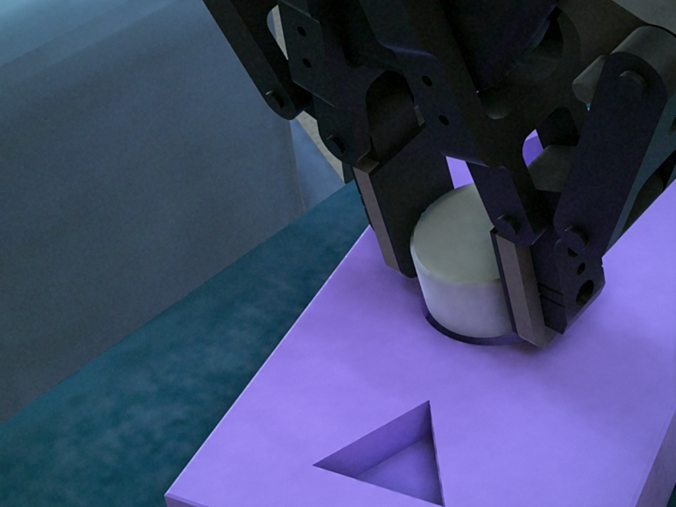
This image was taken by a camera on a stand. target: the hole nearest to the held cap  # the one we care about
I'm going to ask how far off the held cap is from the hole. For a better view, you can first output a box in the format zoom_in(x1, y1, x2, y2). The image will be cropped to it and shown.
zoom_in(370, 100, 640, 370)
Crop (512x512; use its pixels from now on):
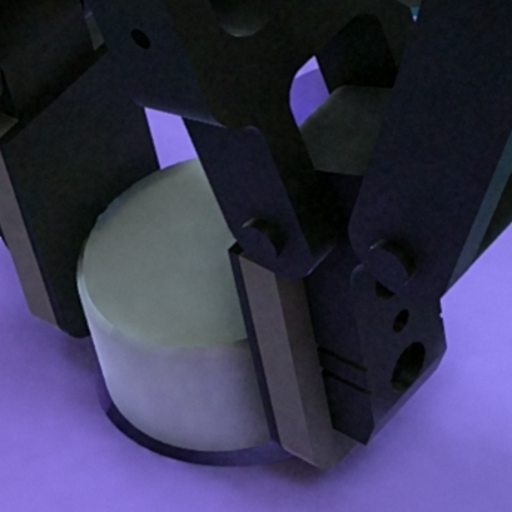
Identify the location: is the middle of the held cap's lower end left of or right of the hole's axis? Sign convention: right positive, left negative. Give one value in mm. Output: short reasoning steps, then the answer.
Leading end at x=233, y=345, hole at x=235, y=368
Gap along the axis ≈ 3.8 mm
Pushed straight in, it lands at x=234, y=368
Its miss has a component of 0.7 px left
Scale that way ≈ 7.83 px/mm
Offset = 0.7 / 7.83 = 0.1 mm
=> -0.1
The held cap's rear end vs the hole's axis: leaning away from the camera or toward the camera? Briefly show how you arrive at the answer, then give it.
If it were straight, the held cap would be seen about 50° from end-on
It's seen about 42° from end-on
Its rear end leans 50 - 42 = 8° toward the camera, so its leading end points away from the camera
=> toward
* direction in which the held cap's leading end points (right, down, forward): [0.24, 0.67, 0.70]
